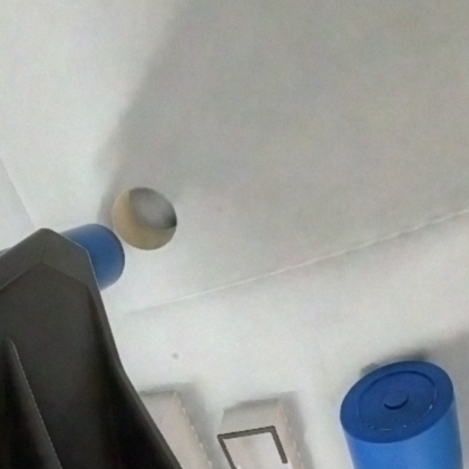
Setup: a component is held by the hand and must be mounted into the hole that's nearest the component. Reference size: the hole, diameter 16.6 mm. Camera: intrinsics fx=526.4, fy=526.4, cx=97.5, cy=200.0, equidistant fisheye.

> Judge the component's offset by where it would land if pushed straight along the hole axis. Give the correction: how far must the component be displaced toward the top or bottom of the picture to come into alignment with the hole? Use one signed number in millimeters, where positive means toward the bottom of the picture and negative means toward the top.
-6 mm
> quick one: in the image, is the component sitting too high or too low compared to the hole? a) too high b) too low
b
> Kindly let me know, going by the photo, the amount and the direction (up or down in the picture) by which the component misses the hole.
Down, 6 mm
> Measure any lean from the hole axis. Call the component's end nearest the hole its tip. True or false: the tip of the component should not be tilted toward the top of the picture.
False
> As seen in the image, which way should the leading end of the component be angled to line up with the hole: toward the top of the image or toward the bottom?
top
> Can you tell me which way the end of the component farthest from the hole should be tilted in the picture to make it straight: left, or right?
Right
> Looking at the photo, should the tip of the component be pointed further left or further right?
It should be pointed further left.
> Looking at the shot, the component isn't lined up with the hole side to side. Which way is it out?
Left
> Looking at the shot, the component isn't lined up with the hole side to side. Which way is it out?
Left
